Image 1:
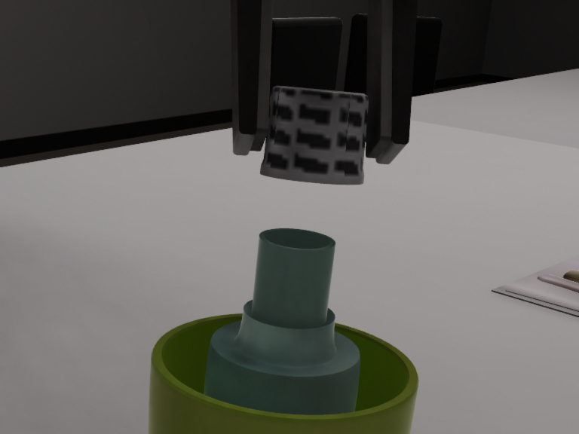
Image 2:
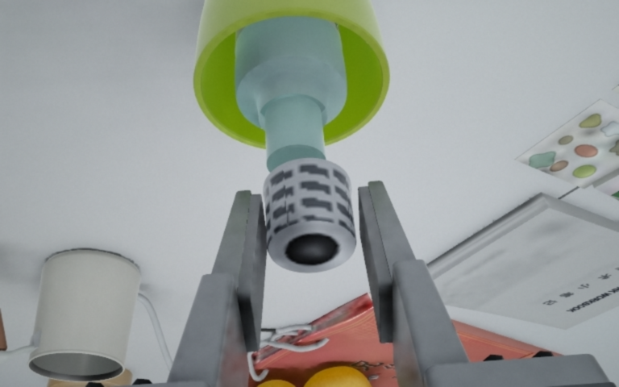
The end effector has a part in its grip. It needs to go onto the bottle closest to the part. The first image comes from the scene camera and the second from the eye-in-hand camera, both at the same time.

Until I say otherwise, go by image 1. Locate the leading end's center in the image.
x=311, y=178
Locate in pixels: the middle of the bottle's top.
x=297, y=238
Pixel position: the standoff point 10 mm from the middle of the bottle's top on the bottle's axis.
x=301, y=201
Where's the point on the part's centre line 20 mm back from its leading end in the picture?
x=319, y=101
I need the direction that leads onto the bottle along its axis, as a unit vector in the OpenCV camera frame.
[-0.10, 0.96, 0.24]
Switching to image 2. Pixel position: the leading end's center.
x=307, y=189
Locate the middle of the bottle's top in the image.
x=296, y=163
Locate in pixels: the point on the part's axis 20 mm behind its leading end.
x=311, y=241
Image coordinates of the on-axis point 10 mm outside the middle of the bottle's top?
x=297, y=188
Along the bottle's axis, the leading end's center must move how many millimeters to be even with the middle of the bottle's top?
15 mm
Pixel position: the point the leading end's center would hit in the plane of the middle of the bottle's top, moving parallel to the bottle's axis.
x=304, y=151
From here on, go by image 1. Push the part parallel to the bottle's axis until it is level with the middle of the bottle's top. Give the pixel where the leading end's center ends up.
x=306, y=233
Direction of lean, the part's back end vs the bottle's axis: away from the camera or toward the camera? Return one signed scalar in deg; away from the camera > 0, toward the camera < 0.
7
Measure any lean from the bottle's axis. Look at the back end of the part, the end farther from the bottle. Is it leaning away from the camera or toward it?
Away
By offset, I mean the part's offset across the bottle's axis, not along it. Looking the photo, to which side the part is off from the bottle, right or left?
Right
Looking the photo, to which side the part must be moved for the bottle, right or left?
Left
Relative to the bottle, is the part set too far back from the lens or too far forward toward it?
Too far back from the lens, 7 mm.
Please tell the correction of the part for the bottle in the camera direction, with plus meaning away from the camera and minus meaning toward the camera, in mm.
-7 mm
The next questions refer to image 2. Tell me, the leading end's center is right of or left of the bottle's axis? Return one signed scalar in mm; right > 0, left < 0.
3
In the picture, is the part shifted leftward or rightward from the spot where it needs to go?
It's shifted rightward.
